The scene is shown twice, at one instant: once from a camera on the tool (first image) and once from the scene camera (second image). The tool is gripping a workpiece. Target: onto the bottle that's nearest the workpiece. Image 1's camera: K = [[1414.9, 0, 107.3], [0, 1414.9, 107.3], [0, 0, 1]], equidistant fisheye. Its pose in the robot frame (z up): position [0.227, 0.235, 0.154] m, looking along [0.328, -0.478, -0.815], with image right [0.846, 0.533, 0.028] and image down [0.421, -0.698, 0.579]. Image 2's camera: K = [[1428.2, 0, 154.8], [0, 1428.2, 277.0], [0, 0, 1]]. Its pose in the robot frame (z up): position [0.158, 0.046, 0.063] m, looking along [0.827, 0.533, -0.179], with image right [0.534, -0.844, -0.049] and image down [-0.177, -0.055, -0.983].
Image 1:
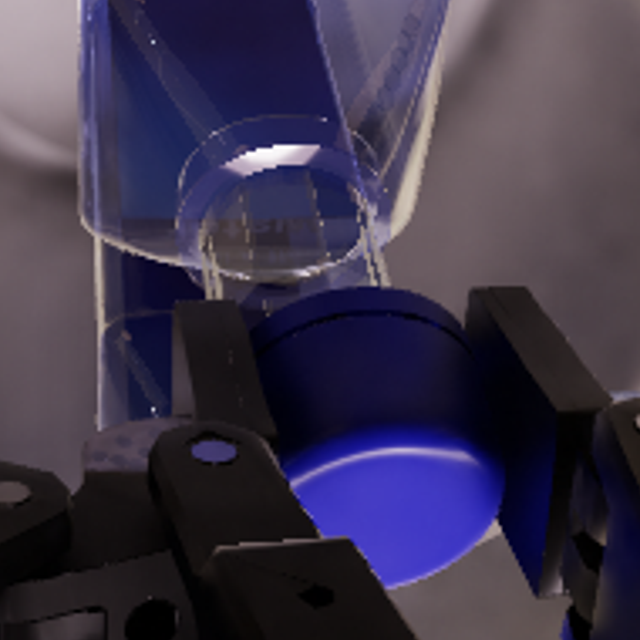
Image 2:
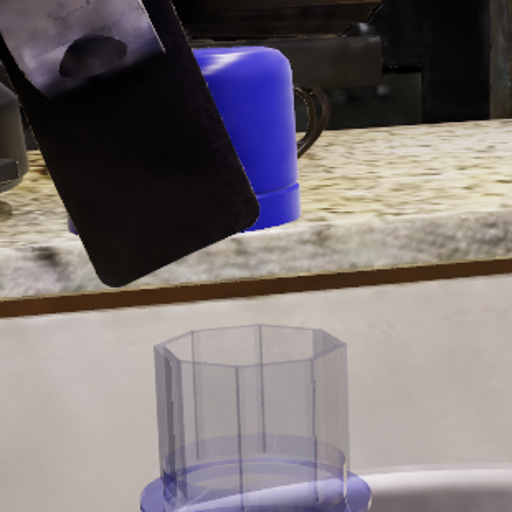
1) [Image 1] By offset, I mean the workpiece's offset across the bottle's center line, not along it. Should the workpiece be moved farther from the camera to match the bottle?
Yes

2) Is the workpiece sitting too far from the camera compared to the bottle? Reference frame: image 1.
No

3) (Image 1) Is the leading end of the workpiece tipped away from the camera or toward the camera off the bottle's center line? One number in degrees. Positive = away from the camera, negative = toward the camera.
1

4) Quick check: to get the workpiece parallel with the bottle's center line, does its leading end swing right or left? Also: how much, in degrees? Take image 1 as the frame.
0°

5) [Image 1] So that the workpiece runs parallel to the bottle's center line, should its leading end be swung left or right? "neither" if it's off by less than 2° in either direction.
neither

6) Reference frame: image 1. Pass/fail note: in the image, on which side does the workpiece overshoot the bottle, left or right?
Right

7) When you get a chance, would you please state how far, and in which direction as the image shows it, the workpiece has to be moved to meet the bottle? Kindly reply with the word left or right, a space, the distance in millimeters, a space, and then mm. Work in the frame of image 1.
left 4.4 mm
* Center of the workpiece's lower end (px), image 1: x=348, y=382
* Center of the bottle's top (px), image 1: x=303, y=332
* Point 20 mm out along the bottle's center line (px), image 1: x=324, y=443
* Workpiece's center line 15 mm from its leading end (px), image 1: x=367, y=473
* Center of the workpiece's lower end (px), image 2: x=184, y=220
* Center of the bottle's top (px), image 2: x=249, y=344
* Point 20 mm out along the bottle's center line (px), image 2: x=243, y=198
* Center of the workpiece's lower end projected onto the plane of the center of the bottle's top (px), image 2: x=189, y=343
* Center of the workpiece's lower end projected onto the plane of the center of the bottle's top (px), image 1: x=328, y=288

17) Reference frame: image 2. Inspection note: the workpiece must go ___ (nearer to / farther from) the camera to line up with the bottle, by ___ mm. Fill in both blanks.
Nearer to, 2.3 mm

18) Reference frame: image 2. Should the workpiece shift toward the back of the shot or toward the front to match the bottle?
Toward the front

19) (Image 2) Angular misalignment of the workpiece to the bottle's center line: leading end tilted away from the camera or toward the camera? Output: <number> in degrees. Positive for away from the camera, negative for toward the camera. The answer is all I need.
0
